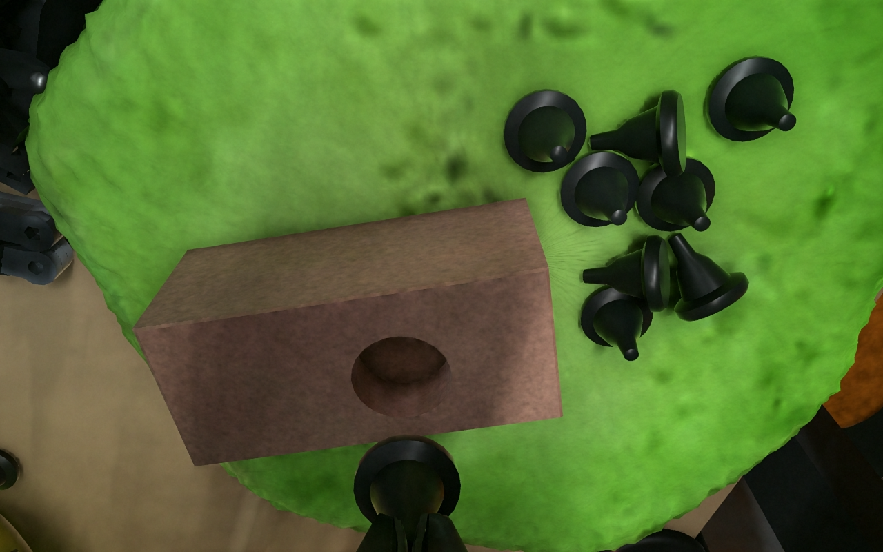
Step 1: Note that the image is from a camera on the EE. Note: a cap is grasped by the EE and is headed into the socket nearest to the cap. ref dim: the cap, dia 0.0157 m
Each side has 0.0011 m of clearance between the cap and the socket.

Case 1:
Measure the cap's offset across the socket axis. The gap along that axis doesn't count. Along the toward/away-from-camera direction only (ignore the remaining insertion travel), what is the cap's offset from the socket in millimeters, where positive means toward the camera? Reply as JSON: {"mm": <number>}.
{"mm": -2}
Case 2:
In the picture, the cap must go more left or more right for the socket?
More left
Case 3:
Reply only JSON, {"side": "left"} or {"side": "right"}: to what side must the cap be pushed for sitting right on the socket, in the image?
{"side": "left"}
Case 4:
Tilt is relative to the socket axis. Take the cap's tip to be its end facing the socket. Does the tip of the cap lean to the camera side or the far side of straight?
It leans to the far side, by 13°.
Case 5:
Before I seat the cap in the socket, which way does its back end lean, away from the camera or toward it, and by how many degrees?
Toward the camera, by 13 degrees.
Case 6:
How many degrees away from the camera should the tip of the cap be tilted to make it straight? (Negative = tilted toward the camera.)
-13°
